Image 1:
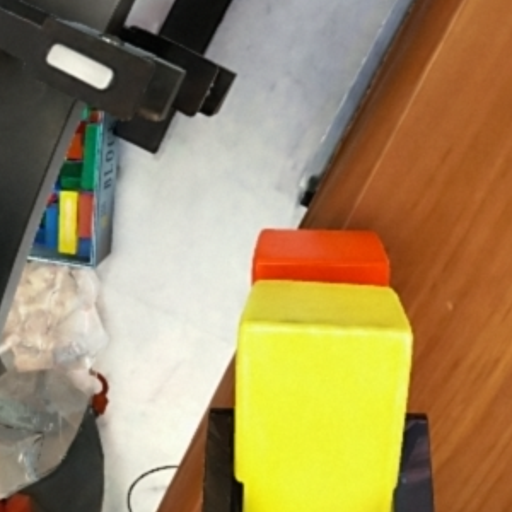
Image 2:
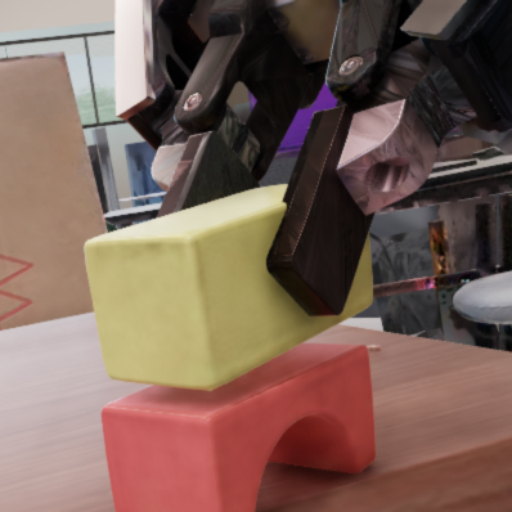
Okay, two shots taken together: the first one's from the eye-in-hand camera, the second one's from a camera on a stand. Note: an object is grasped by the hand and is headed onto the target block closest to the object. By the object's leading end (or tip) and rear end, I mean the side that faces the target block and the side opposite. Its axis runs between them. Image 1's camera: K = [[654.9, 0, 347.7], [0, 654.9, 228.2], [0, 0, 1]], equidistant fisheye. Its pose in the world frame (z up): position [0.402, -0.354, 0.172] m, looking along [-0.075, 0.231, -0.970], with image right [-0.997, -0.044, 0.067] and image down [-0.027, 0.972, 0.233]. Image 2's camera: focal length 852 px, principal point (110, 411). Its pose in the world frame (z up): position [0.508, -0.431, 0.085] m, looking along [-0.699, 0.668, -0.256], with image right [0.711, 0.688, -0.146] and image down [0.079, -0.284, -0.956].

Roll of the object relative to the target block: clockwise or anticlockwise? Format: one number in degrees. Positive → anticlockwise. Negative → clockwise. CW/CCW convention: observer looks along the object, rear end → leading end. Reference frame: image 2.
-2
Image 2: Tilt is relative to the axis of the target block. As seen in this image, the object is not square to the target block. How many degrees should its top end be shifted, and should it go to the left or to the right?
2 degrees, to the right
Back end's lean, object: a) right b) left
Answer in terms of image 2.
b
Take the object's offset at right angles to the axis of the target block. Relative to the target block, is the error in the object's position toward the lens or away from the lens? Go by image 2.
Away from the lens
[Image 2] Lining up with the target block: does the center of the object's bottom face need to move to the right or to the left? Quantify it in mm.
Left, 1.9 mm
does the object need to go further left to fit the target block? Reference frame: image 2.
yes
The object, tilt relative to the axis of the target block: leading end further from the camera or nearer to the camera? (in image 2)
Further
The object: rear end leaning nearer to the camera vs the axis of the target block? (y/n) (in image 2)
Yes
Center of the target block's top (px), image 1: (316, 389)
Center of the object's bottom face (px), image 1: (316, 415)
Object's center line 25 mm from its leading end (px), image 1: (317, 473)
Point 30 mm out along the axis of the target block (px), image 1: (320, 464)
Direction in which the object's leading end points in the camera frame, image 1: [-0.05, -0.16, 0.98]
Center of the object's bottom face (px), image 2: (246, 341)
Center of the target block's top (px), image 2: (241, 372)
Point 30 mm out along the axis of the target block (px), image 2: (225, 233)
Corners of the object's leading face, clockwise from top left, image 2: (103, 381), (271, 304), (377, 305), (212, 394)
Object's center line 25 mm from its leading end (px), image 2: (230, 227)
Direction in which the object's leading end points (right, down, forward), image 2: [0.18, 0.93, 0.31]
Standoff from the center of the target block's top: 6.1 mm
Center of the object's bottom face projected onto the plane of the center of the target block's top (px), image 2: (249, 369)
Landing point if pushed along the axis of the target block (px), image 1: (315, 401)
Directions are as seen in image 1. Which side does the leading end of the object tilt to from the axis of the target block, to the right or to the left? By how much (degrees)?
Right, 1°
